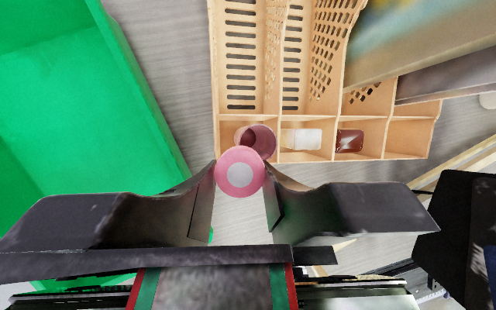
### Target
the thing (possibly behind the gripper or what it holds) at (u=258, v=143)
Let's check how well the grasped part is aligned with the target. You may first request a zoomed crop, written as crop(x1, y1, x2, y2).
crop(150, 90, 300, 240)
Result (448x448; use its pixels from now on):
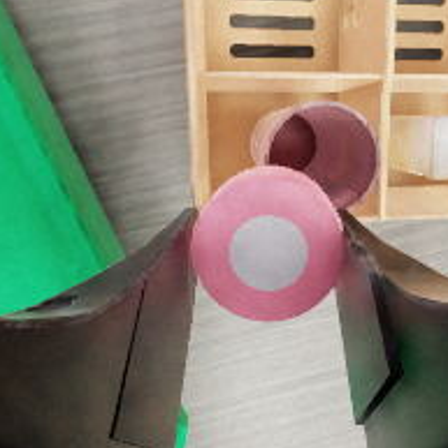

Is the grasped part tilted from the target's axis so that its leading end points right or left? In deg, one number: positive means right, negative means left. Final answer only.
6

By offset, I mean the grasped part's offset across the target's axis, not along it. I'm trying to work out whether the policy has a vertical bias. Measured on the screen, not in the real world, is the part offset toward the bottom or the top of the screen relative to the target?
Bottom

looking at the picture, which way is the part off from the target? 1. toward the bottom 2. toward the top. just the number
1

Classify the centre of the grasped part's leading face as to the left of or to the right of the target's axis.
Left

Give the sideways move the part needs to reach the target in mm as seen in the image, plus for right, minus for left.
+19 mm

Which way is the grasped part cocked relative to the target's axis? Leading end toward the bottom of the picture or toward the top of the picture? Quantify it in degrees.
0 degrees

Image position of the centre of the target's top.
(323, 160)

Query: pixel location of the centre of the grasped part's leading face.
(270, 231)

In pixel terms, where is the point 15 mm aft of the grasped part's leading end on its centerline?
(269, 243)

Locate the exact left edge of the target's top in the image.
(263, 161)

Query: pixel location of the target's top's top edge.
(324, 99)

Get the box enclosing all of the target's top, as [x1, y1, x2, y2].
[264, 100, 380, 218]

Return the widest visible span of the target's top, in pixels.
120

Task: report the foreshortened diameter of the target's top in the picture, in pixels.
116

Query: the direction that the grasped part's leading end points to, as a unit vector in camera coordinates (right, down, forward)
[-0.03, -0.16, 0.99]

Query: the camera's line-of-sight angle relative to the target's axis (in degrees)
13

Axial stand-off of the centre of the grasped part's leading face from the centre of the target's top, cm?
Hard to tell when looking along the axis: about 0 to 1.6 cm. A look from the side would settle it.

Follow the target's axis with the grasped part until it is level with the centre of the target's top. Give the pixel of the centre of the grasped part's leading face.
(268, 226)

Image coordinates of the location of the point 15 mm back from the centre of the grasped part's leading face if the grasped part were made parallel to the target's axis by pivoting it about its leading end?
(274, 243)
